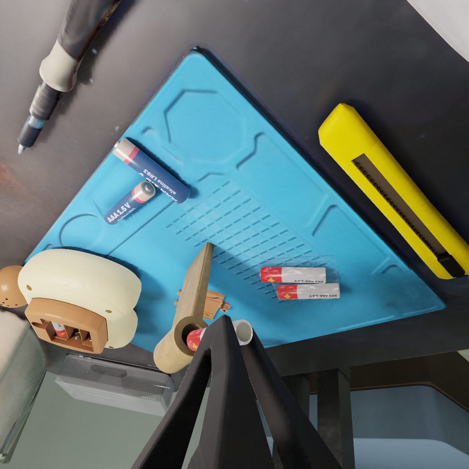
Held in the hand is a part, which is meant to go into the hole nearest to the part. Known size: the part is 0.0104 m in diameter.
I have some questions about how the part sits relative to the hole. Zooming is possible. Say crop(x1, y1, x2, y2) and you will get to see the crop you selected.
crop(130, 300, 230, 400)
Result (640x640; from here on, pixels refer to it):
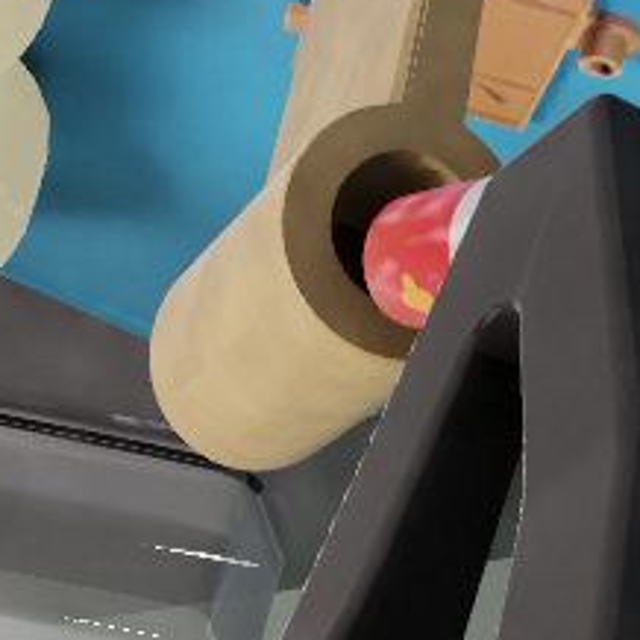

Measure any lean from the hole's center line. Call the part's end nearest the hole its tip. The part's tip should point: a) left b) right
b

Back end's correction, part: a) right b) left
b

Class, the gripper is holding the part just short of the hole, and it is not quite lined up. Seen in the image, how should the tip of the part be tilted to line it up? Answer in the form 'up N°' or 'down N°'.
down 9°

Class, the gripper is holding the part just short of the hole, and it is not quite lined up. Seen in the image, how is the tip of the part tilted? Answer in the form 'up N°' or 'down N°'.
up 9°

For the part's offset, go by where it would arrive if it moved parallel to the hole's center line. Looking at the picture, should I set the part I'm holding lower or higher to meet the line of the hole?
higher
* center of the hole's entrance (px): [406, 227]
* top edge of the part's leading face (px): [420, 198]
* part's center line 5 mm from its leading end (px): [440, 256]
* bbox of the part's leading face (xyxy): [355, 197, 465, 327]
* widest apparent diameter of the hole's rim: 160 px
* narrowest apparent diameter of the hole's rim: 146 px
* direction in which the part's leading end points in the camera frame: [-0.57, 0.34, 0.75]
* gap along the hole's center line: 0.0033 m
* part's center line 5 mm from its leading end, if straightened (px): [432, 244]
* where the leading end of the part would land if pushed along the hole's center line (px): [397, 272]
